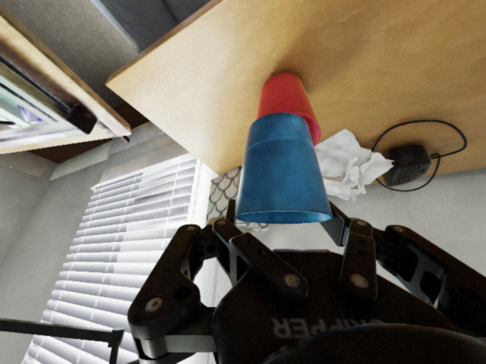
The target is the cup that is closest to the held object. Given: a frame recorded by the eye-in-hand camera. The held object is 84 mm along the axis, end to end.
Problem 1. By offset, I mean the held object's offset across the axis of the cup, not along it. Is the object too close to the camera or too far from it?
Too close
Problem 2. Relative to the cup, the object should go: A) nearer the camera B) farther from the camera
B
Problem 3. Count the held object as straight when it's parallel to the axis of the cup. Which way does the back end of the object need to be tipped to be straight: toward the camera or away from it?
The back end needs to be tipped toward the camera.
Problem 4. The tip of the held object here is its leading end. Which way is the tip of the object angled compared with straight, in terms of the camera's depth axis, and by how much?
Toward the camera, 8°
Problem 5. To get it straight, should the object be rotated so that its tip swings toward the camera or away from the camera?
Away from the camera
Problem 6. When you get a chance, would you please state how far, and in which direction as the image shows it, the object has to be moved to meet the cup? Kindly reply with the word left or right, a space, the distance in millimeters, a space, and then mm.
right 8 mm
